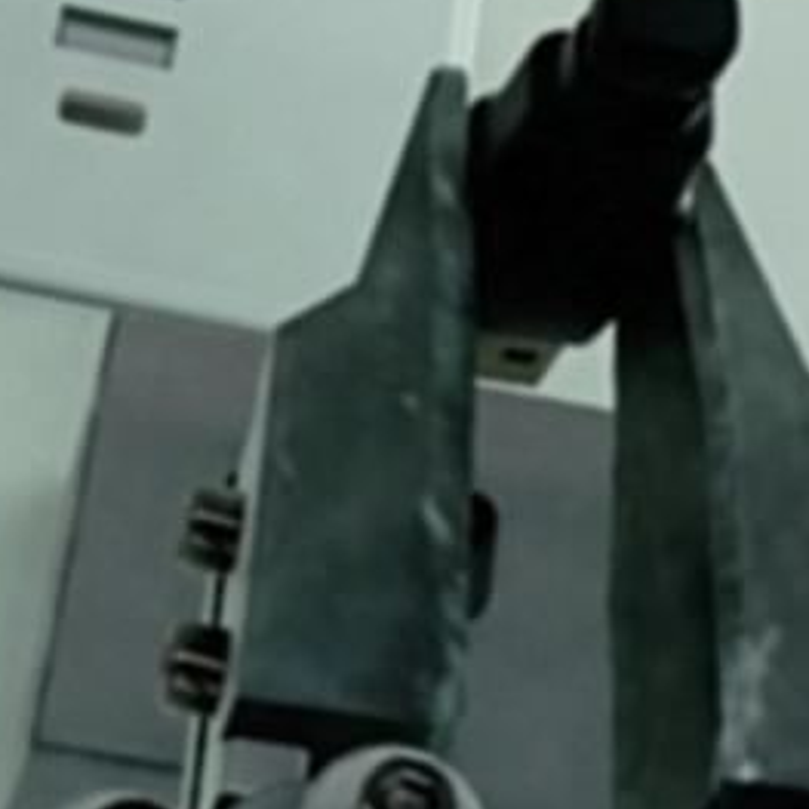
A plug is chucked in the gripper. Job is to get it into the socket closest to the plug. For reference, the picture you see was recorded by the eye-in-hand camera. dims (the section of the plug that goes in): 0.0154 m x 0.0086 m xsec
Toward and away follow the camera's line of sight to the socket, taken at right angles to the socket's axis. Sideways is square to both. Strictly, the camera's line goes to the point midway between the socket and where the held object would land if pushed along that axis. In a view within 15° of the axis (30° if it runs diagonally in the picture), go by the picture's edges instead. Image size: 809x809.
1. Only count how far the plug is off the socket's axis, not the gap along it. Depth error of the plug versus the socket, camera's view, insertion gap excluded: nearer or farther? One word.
farther
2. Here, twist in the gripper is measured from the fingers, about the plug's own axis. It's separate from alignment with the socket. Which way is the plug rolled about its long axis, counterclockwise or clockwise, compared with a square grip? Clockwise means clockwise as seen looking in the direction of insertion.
Counterclockwise
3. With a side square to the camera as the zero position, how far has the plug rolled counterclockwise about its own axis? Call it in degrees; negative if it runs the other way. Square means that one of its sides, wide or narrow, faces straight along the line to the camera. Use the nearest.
25.1
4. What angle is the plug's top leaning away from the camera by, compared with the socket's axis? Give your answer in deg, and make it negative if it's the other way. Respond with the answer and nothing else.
-0.4
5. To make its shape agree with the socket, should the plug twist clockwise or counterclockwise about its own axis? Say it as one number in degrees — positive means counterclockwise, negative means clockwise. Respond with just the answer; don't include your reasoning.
-2.9
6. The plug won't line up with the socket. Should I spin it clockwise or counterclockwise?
Spin it 2.9° clockwise.
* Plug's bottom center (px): (465, 353)
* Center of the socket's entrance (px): (388, 540)
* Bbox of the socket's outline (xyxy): [270, 456, 500, 626]
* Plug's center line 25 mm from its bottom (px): (549, 215)
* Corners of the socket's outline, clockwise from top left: (290, 456), (500, 496), (487, 626), (270, 586)
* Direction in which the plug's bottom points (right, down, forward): [-0.23, 0.42, 0.88]
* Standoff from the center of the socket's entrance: 18 mm
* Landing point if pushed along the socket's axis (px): (416, 435)
